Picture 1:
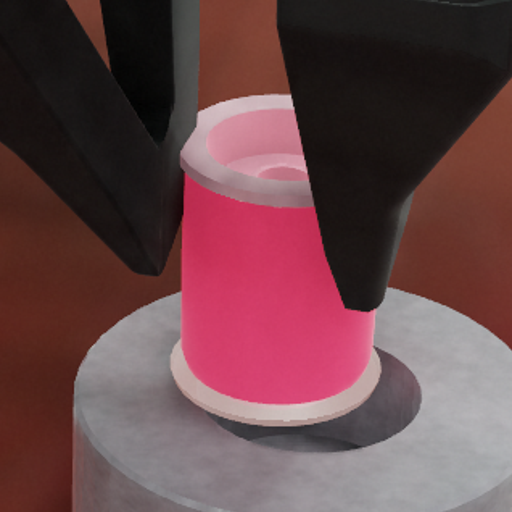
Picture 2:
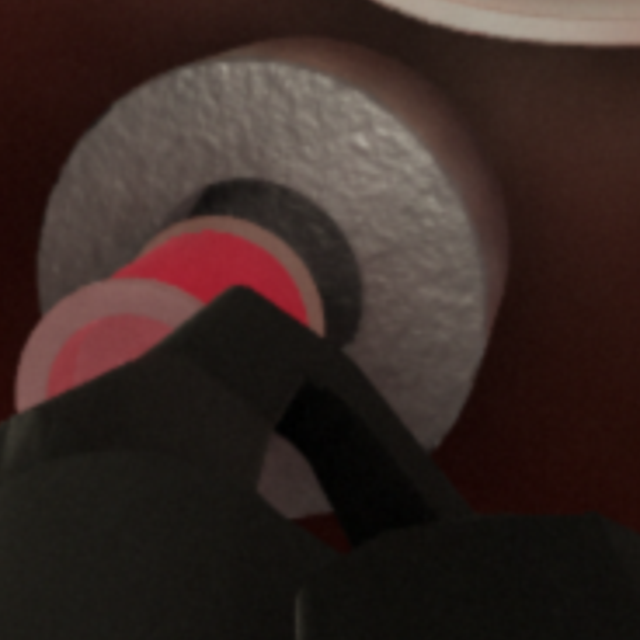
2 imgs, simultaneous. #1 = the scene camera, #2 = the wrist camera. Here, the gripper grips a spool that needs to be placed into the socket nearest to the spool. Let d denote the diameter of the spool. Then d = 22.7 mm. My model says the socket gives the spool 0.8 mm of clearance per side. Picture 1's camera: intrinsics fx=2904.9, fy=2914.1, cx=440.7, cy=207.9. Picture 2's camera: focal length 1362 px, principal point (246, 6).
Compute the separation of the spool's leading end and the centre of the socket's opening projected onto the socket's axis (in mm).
1.6 mm
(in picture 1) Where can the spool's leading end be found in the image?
(275, 370)
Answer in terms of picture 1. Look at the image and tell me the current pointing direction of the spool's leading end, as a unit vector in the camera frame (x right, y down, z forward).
[-0.07, 0.88, 0.47]
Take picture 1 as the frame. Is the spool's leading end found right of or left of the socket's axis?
left
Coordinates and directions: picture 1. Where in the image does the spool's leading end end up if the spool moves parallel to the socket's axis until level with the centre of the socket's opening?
(274, 383)
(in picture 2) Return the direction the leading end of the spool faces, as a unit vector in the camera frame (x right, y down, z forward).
[0.27, -0.06, 0.96]
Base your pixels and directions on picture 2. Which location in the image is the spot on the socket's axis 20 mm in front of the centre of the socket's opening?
(194, 345)
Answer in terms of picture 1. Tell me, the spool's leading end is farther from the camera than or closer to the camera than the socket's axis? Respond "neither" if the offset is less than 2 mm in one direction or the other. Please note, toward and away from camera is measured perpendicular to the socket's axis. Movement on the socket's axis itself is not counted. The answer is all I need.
neither
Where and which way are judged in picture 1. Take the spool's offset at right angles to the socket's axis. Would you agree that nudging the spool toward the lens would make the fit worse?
No
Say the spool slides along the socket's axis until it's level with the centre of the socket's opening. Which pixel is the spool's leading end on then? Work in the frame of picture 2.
(226, 314)
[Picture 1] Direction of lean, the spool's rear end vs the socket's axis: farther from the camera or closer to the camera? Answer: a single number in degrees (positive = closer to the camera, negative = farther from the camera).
0.0
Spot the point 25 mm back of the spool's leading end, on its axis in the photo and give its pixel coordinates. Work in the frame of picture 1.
(285, 165)
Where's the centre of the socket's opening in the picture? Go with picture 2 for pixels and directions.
(250, 290)
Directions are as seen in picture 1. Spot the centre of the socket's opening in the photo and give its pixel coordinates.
(309, 390)
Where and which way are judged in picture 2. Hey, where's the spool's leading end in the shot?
(222, 318)
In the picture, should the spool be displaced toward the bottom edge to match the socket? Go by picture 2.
No
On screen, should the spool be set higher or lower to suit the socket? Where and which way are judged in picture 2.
higher
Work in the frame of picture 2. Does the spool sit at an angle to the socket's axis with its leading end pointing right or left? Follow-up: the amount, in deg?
right, 0.2 degrees
